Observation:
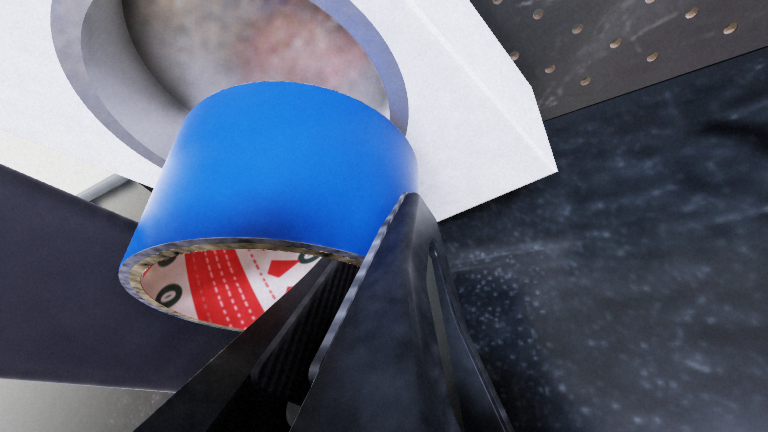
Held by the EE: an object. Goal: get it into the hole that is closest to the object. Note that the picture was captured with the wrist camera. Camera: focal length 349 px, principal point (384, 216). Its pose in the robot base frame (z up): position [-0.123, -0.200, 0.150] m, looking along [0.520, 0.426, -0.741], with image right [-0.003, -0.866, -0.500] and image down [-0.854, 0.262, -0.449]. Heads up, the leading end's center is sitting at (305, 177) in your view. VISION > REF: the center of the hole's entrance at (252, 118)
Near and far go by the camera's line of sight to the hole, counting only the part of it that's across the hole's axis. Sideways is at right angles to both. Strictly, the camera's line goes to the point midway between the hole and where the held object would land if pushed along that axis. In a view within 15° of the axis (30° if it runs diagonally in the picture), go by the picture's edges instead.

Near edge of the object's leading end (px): (333, 89)
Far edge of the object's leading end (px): (288, 229)
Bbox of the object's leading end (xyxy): [178, 80, 418, 232]
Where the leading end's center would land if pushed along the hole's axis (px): (305, 172)

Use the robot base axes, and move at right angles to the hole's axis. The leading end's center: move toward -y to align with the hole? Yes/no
Yes

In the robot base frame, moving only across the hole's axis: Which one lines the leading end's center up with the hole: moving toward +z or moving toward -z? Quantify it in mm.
28.7 mm +z

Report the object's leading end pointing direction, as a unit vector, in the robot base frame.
[1.00, 0.00, -0.01]

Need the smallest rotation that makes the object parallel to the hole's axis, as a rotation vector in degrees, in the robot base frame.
[0, -1, -1]

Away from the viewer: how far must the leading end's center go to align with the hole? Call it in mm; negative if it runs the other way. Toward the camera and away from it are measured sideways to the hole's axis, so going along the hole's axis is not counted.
-20.5

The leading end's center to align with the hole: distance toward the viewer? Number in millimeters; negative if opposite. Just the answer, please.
20.5

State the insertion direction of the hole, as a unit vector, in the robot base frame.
[1.00, -0.01, 0.00]

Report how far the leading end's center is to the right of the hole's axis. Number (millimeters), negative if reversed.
20.4

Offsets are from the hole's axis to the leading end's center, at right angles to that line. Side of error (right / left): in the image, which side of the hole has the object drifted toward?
Right

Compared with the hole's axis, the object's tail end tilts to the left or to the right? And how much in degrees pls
0°
